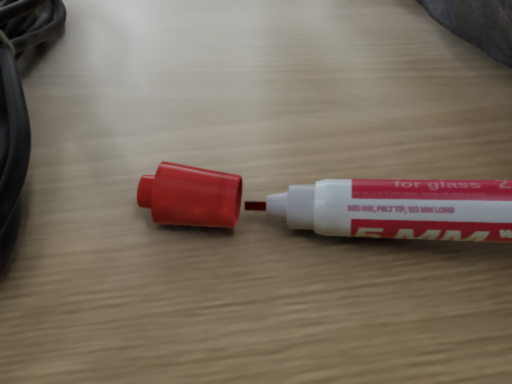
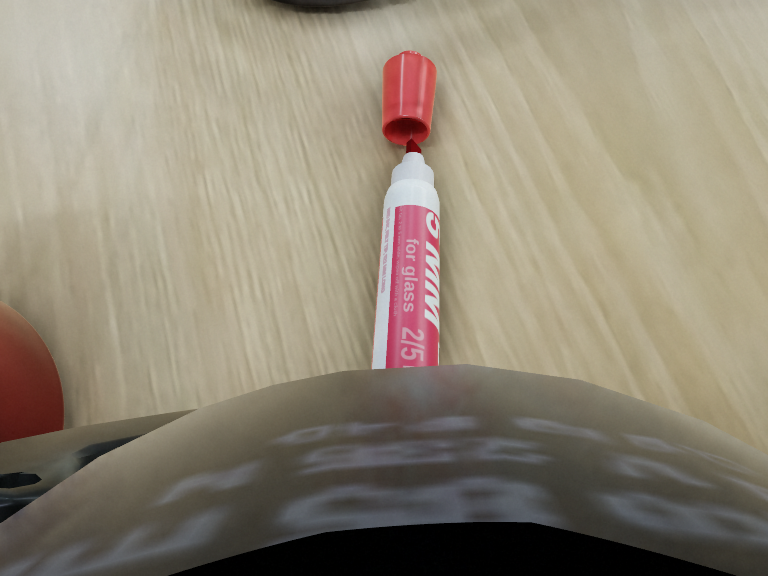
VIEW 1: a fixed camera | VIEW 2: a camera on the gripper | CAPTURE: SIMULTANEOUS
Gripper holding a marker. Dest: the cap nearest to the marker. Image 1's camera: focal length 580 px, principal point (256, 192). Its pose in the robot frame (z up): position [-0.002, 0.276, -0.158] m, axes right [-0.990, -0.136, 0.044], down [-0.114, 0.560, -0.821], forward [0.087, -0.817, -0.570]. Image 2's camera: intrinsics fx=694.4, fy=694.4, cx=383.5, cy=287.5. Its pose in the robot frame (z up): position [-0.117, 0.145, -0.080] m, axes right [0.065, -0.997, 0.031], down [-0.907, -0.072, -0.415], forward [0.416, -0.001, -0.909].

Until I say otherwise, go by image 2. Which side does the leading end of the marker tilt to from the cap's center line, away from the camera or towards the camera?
Away
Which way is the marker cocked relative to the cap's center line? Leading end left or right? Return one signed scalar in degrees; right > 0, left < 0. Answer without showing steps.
-1
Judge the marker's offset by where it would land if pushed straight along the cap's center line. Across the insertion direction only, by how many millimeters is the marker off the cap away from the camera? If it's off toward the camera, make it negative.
+2.8 mm
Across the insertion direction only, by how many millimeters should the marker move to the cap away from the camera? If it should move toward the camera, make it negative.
-2.8 mm
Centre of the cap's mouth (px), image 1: (238, 201)
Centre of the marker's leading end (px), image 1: (245, 205)
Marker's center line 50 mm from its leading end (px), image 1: (419, 209)
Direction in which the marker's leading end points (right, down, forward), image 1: [-0.99, -0.02, 0.14]
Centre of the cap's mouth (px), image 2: (405, 131)
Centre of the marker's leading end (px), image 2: (412, 142)
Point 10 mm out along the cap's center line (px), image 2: (404, 158)
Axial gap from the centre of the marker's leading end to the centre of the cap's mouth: 1.8 mm
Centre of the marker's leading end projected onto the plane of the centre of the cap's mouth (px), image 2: (412, 137)
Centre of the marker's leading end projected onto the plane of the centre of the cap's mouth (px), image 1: (239, 205)
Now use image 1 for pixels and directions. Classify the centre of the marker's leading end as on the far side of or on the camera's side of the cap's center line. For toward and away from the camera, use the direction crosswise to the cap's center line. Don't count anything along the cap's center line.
Far side
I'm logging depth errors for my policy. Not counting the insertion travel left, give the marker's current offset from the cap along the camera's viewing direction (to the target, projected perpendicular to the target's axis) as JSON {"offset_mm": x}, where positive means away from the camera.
{"offset_mm": 3.4}
